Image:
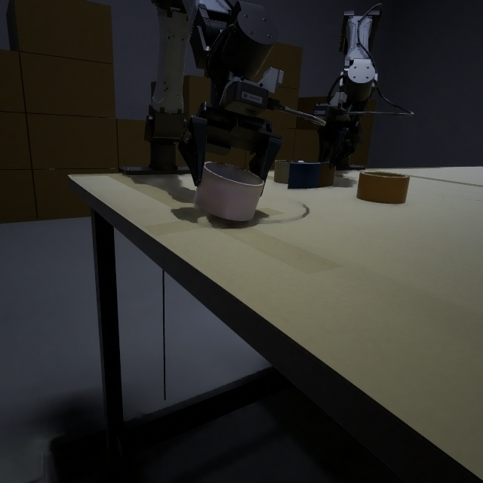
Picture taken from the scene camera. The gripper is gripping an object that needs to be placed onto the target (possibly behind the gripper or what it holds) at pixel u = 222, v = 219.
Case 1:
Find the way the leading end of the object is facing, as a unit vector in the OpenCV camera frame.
[-0.29, 0.87, 0.39]
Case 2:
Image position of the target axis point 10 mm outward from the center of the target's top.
x=222, y=211
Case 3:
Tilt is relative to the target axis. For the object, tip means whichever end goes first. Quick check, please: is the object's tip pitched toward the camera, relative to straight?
No
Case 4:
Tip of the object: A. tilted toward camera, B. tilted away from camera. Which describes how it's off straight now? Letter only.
B
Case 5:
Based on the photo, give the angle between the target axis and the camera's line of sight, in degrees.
76.3
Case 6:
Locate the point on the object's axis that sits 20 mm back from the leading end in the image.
x=228, y=193
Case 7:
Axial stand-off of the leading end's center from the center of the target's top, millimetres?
16.2 mm
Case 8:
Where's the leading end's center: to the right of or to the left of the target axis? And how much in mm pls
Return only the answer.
1.6 mm right
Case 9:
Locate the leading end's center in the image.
x=223, y=207
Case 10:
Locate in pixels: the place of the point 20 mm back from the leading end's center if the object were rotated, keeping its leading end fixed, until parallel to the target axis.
x=224, y=192
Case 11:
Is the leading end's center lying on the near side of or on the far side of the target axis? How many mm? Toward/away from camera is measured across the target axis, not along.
Unclear from this view: somewhere between 16.0 mm to the near side and 7.0 mm to the far side. A closer look or another angle would help.
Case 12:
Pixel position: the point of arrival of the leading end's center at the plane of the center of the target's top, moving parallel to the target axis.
x=223, y=219
